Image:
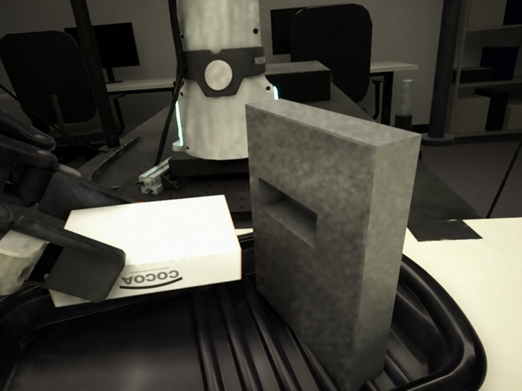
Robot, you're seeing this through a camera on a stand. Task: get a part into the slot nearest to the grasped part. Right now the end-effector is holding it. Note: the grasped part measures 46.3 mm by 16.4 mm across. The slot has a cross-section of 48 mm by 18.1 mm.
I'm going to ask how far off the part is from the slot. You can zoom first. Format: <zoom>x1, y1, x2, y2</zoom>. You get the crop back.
<zoom>70, 111, 350, 391</zoom>
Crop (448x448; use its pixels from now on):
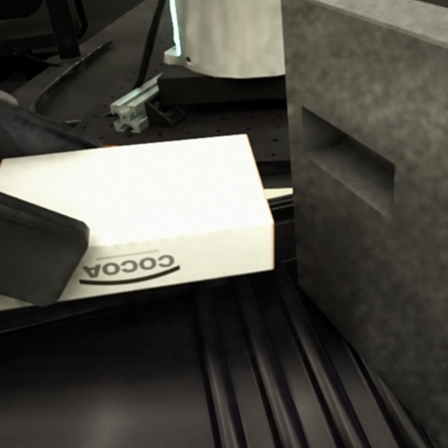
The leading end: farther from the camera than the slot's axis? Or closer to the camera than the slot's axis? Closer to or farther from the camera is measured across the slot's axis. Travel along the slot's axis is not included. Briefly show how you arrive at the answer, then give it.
Leading end at x=259, y=195, slot at x=343, y=158
Gap along the axis ≈ 24.7 mm
Pushed straight in, it lands at x=329, y=171
Its miss has a component of 17.2 px farther from the camera
Scale that way ≈ 1.53 px/mm
Offset = 17.2 / 1.53 = 11.2 mm
=> Farther
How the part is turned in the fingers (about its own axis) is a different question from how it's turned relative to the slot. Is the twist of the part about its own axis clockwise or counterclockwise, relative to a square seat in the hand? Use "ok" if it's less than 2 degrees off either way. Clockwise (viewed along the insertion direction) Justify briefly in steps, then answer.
Across its leading end, its midline runs from x=258, y=172 to x=259, y=217
Square in the fingers, that would run from x=258, y=171 to x=260, y=219
So it's rolled about 6° clockwise
=> Clockwise
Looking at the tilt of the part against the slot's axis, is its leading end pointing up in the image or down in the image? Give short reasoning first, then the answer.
Leading end at x=259, y=195
50 mm back along its center line: x=80, y=217
If it were straight, that would be at x=84, y=254
The difference has a component of 37.6 px up in the image
At about 3.75 px/mm, that's 37.6 / 3.75 = 10.0 mm
Its rear end leans asin(10.0 / 50) = 12° that way, so its leading end points down in the image
=> Down
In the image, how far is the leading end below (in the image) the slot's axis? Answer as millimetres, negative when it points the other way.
+2.5
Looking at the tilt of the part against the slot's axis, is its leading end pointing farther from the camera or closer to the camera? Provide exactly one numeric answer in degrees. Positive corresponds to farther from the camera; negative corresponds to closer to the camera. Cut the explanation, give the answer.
-12
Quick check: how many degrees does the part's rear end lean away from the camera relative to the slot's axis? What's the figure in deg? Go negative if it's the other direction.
+12
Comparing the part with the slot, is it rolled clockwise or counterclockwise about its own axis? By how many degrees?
5 degrees clockwise
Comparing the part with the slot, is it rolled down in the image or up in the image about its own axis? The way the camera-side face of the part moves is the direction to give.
Down
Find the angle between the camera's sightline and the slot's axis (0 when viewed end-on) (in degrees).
61
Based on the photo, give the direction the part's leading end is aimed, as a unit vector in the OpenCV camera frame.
[0.97, -0.10, 0.22]
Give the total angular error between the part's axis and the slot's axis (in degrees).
17
